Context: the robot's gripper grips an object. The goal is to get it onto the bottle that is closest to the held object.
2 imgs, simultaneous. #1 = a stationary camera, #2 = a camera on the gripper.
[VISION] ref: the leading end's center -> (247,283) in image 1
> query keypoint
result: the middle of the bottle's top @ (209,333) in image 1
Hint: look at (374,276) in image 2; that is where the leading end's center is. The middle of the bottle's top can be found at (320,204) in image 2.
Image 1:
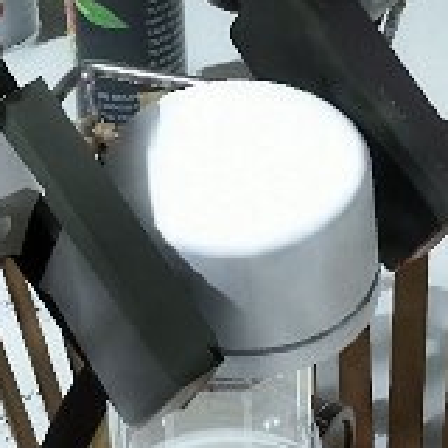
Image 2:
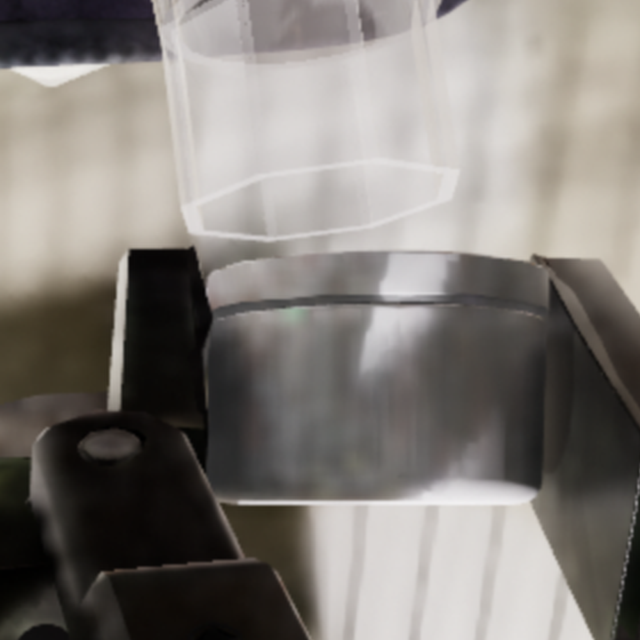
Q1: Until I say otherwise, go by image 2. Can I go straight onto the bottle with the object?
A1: No. Tilt the object's rear end 7° right and 4° towards the camera, pivoting on its leading end. Shift the object 4.0 mm left and 2.9 mm towards the camera. Then guide it straight on.

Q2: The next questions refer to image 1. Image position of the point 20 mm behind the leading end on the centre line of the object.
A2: (238,156)

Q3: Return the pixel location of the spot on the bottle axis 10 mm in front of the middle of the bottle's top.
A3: (206,267)

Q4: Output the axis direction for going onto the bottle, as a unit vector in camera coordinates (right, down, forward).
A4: [0.06, 0.84, 0.54]

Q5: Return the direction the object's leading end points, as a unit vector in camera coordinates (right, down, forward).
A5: [0.09, 0.76, 0.64]

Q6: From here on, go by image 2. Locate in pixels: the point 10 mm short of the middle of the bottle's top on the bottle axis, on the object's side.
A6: (334,310)

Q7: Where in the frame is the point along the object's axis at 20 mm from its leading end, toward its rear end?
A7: (378,496)

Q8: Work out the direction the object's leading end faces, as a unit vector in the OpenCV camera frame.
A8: [0.00, -0.99, 0.14]

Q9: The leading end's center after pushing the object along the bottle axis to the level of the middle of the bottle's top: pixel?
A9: (364,205)

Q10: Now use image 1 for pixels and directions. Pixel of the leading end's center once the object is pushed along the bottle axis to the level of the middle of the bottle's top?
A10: (249,327)
